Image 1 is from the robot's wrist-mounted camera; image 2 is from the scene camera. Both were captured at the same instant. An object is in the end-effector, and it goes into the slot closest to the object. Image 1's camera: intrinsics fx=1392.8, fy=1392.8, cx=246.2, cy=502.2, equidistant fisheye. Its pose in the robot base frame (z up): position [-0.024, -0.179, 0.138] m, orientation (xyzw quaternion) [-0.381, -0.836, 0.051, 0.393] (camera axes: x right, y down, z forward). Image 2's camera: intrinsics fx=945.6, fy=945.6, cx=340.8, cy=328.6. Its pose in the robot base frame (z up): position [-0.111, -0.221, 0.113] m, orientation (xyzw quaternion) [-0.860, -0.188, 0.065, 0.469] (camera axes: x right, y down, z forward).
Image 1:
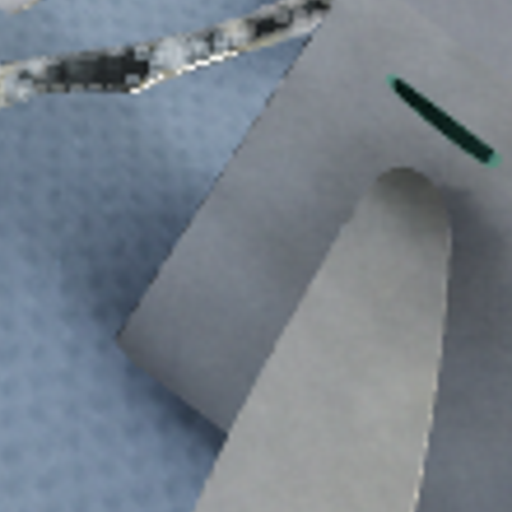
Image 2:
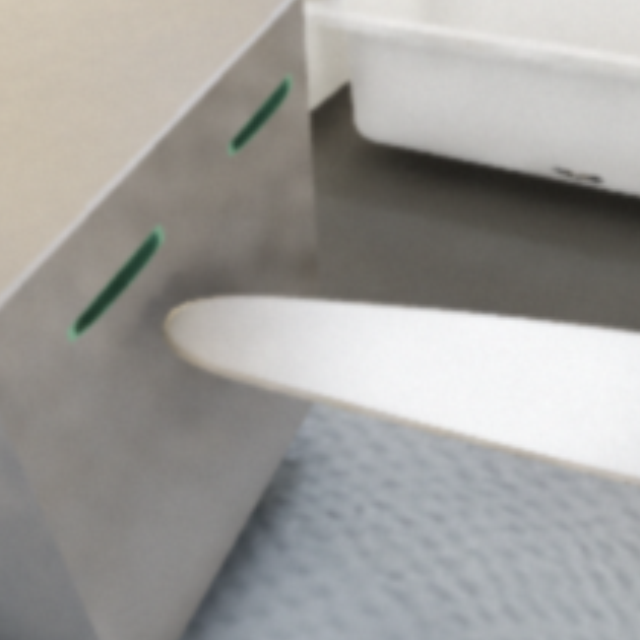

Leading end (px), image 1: (419, 174)
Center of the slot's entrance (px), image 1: (441, 121)
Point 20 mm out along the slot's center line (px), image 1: (378, 204)
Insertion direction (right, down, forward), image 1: [0.40, -0.60, 0.70]
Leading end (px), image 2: (164, 323)
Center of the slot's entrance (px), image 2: (119, 283)
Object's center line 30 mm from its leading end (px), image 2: (501, 381)
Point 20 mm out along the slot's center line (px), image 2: (336, 347)
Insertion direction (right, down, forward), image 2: [-0.92, -0.26, 0.29]
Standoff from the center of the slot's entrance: 3 mm
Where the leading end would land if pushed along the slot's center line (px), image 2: (139, 315)
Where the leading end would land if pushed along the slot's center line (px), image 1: (426, 164)
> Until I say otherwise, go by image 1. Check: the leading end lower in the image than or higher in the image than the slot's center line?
Lower
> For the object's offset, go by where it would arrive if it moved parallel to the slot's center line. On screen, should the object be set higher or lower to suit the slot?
higher
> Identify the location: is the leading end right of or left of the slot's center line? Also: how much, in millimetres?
Left, 1 mm
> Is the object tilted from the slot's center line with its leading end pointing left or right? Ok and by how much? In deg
Left, 8 deg
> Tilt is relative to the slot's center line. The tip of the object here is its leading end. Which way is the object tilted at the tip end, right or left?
Left
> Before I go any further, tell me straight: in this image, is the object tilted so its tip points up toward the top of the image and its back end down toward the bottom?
Yes
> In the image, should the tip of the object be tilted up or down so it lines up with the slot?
down
